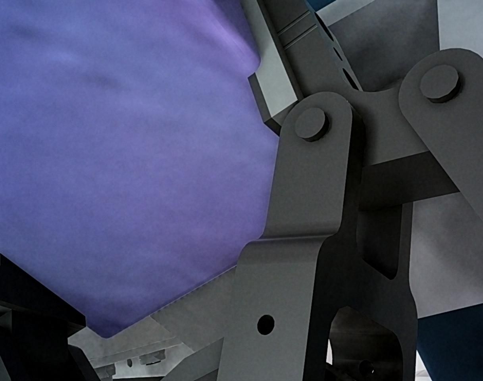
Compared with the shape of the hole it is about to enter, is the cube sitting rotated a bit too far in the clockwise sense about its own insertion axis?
No

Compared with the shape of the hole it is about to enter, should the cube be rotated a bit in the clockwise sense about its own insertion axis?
Yes

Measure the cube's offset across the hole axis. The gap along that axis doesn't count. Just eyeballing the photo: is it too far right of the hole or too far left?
It's too far left.

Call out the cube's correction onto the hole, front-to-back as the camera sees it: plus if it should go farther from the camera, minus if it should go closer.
+7.4 mm
